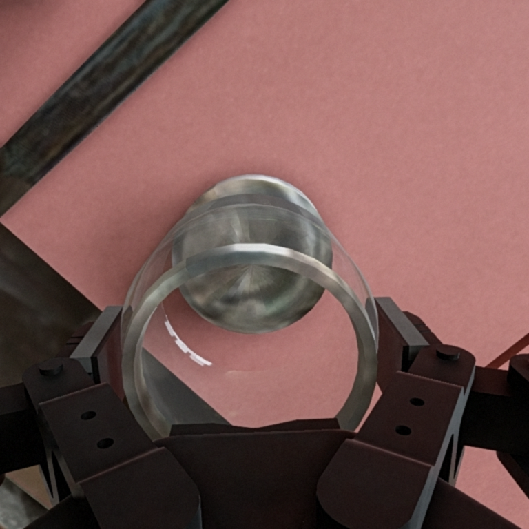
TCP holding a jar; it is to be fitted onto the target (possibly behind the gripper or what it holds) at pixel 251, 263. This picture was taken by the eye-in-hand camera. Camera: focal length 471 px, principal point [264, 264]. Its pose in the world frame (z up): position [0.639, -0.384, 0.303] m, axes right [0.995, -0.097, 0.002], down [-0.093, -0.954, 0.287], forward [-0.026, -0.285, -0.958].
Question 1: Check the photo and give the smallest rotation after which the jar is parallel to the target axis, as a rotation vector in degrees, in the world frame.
[0, -2, 0]
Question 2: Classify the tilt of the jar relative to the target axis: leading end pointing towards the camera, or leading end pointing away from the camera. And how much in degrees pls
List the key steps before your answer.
Leading end at [250, 291]
50 mm back along its center line: [250, 351]
If it were straight, that would be at [245, 352]
The difference has a component of 1.3 px towards the camera
At about 3.22 px/mm, that's 1.3 / 3.22 = 0.4 mm
Its tail end leans asin(0.4 / 50) = 0° that way
=> 0 degrees
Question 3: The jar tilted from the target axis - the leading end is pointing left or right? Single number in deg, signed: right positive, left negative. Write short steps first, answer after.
Leading end at [250, 291]
50 mm back along its center line: [250, 351]
If it were straight, that would be at [245, 352]
The difference has a component of 4.6 px right
At about 3.56 px/mm, that's 4.6 / 3.56 = 1.3 mm
Its tail end leans asin(1.3 / 50) = 1° that way, so its leading end points left
=> -1
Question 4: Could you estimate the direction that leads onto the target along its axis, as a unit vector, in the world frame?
[0.00, 0.00, -1.00]
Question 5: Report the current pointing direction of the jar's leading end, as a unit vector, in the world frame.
[-0.03, 0.00, -1.00]
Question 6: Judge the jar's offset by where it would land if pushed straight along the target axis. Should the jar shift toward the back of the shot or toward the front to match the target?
Toward the front
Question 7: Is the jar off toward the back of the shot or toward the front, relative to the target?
Toward the back
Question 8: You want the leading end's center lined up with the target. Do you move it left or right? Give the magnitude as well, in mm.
Left, 0.6 mm
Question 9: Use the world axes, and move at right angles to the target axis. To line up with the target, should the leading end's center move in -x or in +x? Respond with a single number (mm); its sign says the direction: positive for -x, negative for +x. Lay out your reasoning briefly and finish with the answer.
Move right ≈ -0.6 mm, along [0.98, -0.18, 0.00]
Move away from the camera ≈ -5.0 mm, along [-0.18, -0.98, 0.00]
x: -0.6 × 0.98 + -5.0 × -0.18 = 0.3 mm
=> -0.3
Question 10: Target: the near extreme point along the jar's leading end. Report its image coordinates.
[258, 199]
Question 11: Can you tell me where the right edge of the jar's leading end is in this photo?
[342, 298]
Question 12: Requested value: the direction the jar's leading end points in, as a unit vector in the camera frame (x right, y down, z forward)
[-0.03, -0.28, 0.96]
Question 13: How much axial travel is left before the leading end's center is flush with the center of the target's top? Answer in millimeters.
21.0 mm
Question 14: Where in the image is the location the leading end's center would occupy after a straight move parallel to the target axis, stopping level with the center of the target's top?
[251, 274]
